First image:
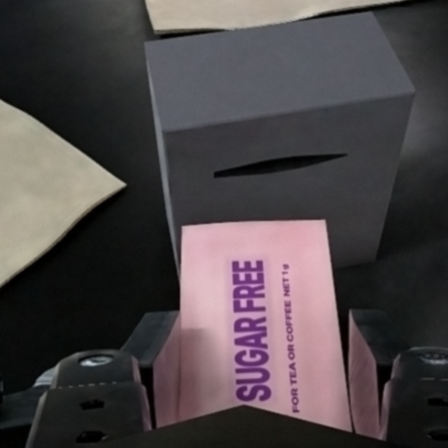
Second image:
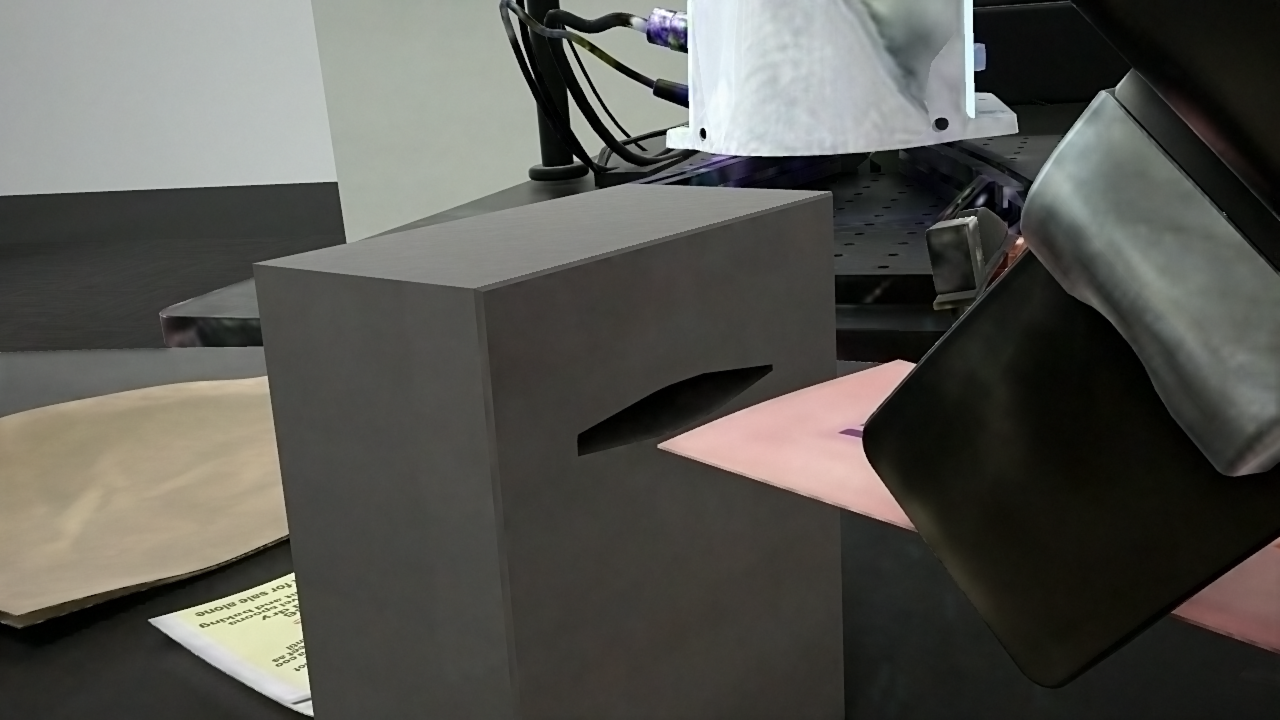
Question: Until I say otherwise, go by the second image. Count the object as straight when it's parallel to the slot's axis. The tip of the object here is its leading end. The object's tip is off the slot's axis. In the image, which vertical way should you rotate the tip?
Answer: Down

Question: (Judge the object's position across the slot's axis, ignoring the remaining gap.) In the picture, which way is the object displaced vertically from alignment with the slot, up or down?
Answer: Up

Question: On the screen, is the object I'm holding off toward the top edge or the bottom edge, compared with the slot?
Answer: top

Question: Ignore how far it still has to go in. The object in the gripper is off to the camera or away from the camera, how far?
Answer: To the camera, 15 mm.

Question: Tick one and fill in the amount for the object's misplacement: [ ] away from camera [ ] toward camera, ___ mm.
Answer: Toward camera, 15 mm

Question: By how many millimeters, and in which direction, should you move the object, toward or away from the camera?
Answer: 15 mm away from the camera

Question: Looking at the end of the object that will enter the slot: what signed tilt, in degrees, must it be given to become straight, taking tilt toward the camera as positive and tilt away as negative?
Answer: 9°
